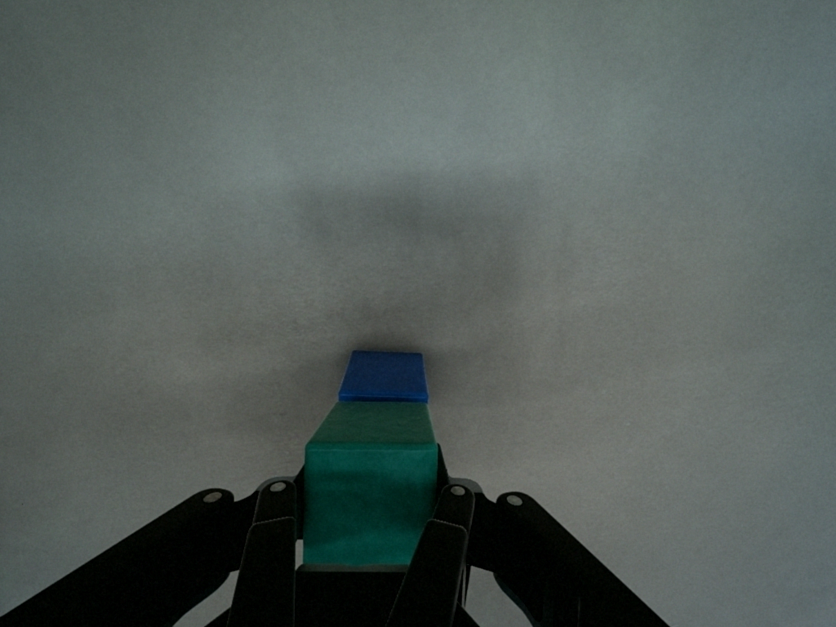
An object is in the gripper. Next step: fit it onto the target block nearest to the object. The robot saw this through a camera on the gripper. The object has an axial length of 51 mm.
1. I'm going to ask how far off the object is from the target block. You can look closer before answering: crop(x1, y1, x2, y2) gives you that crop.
crop(260, 327, 560, 627)
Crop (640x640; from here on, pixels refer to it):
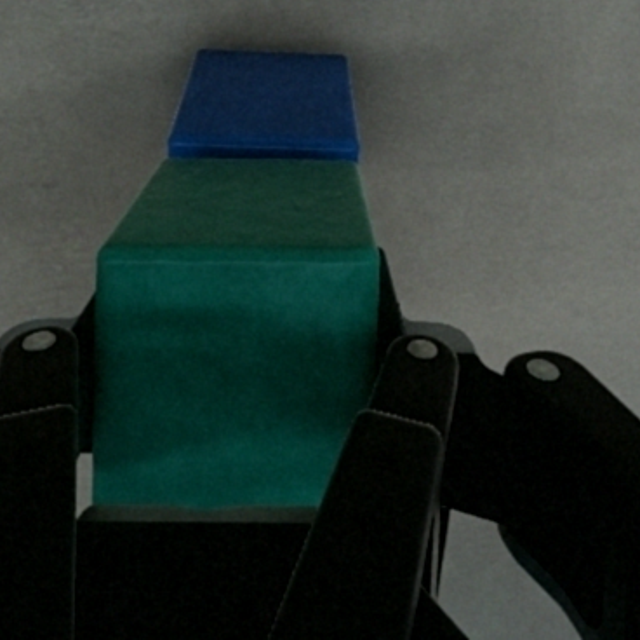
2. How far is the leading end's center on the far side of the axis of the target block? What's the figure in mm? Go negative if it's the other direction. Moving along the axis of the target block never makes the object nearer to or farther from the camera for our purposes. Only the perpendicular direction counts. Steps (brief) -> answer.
Leading end at (257, 254), target block at (261, 218)
Gap along the axis ≈ 12.4 mm
Pushed straight on, it lands at (260, 218)
Its miss has a component of 0.4 px to the far side
Scale that way ≈ 2.93 px/mm
Offset = 0.4 / 2.93 = 0.1 mm
Answer: 0.1
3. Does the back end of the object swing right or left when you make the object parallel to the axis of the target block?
right
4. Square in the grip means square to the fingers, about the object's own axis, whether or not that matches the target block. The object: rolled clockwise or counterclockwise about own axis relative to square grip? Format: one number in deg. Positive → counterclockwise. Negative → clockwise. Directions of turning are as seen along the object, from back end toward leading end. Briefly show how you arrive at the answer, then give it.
Across its leading end, its midline runs from (159, 253) to (354, 254)
Square in the fingers, that would run from (159, 251) to (354, 256)
So it's rolled about 1° counterclockwise
Answer: 1
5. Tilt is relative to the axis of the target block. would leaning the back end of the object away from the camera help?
yes
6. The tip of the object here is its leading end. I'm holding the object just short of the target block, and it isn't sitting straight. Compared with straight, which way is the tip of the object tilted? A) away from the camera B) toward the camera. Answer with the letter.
A
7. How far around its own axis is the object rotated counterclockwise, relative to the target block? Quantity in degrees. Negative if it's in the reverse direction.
2
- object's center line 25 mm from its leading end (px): (248, 309)
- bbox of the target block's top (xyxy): [166, 140, 360, 286]
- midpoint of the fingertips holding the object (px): (254, 282)
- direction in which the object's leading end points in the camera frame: [-0.05, -0.03, 1.00]
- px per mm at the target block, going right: 3.7
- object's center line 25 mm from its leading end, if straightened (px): (250, 344)
